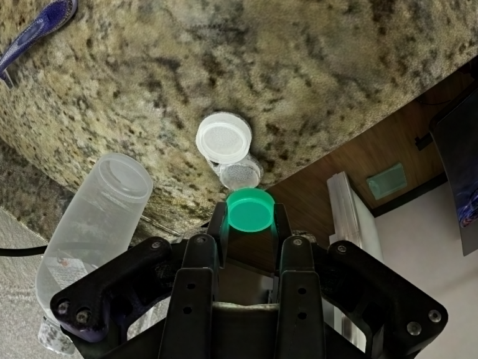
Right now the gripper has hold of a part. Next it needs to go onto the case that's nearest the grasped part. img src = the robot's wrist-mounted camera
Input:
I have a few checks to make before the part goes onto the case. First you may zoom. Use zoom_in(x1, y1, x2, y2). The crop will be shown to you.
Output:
zoom_in(200, 120, 320, 240)
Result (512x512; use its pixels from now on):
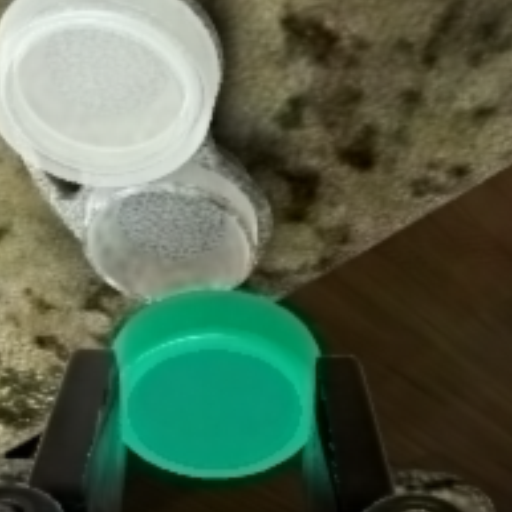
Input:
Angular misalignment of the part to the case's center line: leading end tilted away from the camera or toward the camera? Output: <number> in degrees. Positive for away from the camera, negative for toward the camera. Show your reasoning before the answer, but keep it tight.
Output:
If it were straight, the part would be seen about 56° from end-on
It's seen about 44° from end-on
Its back end leans 56 - 44 = 12° toward the camera, so its leading end points away from the camera
=> 12
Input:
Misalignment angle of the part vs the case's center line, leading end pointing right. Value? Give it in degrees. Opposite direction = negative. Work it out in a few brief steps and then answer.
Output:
Leading end at (215, 371)
10 mm back along its center line: (214, 421)
If it were straight, that would be at (209, 430)
The difference has a component of 3.2 px right
At about 7.17 px/mm, that's 3.2 / 7.17 = 0.4 mm
Its back end leans asin(0.4 / 10) = 2° that way, so its leading end points left
=> -2
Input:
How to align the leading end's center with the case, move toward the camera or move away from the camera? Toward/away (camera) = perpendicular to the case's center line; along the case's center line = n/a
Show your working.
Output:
Leading end at (215, 371), case at (167, 250)
Gap along the axis ≈ 18.4 mm
Pushed straight on, it lands at (224, 274)
Its miss has a component of 17.3 px away from the camera
Scale that way ≈ 4.15 px/mm
Offset = 17.3 / 4.15 = 4.2 mm
=> toward
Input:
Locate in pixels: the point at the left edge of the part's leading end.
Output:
(109, 360)
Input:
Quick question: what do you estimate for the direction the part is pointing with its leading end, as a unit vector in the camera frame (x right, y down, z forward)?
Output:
[0.06, -0.59, 0.80]
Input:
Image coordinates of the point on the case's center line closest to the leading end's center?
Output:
(152, 346)
